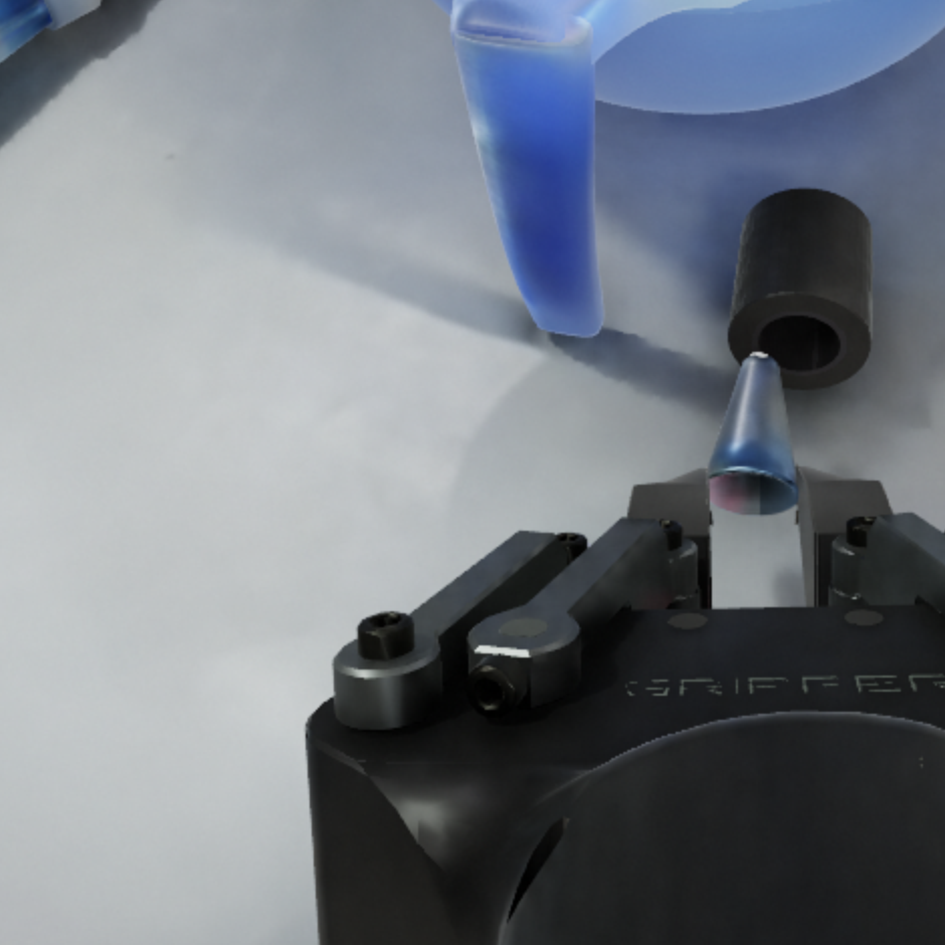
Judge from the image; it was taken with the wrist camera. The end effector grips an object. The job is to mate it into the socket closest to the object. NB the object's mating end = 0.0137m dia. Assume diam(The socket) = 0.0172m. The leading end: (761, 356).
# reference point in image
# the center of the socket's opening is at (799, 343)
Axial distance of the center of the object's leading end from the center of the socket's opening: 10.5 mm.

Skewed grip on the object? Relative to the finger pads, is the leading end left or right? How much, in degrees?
right, 6°
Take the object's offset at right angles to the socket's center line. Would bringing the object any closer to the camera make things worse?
Yes
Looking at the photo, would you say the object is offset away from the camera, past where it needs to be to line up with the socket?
No
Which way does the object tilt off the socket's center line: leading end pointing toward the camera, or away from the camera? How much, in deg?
toward, 8°
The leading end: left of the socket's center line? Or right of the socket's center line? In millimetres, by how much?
left, 7.4 mm
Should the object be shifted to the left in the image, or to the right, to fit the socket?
It should be shifted to the right.
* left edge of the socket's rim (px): (758, 340)
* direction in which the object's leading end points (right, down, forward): [0.09, -0.80, 0.59]
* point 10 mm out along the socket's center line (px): (796, 380)
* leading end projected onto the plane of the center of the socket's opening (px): (765, 318)
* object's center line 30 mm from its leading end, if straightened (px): (748, 478)
